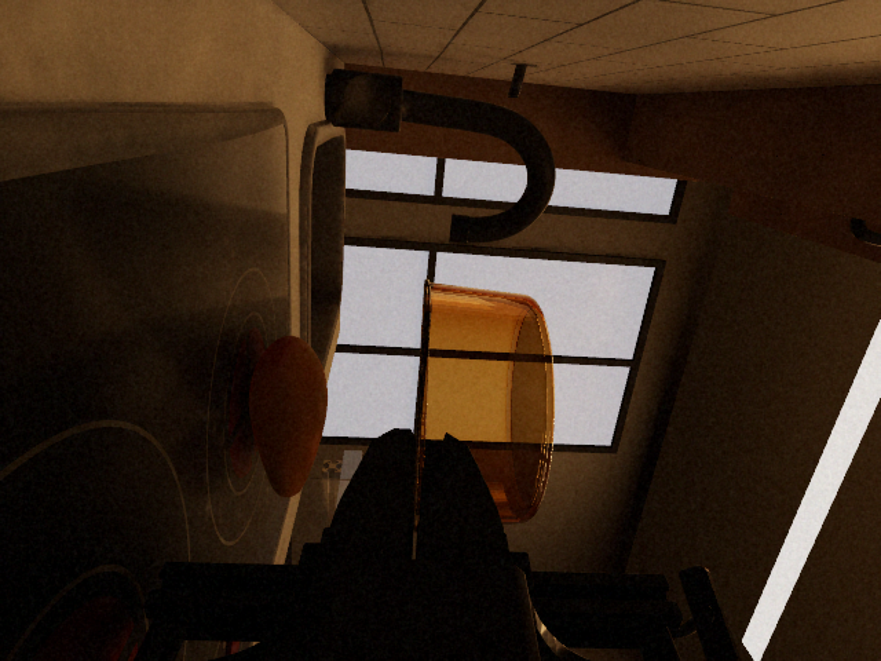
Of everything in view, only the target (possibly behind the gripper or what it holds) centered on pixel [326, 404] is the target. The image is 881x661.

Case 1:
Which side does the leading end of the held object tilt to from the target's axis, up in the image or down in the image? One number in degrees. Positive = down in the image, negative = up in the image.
0
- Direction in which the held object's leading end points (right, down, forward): [-1.00, -0.04, -0.04]
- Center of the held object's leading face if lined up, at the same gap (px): (418, 408)
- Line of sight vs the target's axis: 85 degrees

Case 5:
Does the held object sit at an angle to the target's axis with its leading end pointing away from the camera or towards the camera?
Away
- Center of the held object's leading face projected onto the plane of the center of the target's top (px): (326, 398)
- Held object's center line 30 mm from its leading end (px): (504, 405)
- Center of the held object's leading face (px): (419, 401)

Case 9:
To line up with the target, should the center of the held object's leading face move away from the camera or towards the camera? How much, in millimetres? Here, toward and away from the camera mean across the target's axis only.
Unclear from this view: somewhere between 11.0 mm towards and 10.0 mm away. I'd look again from closer, or from another side.
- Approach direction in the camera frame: [-0.99, -0.06, -0.11]
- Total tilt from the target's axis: 4 degrees
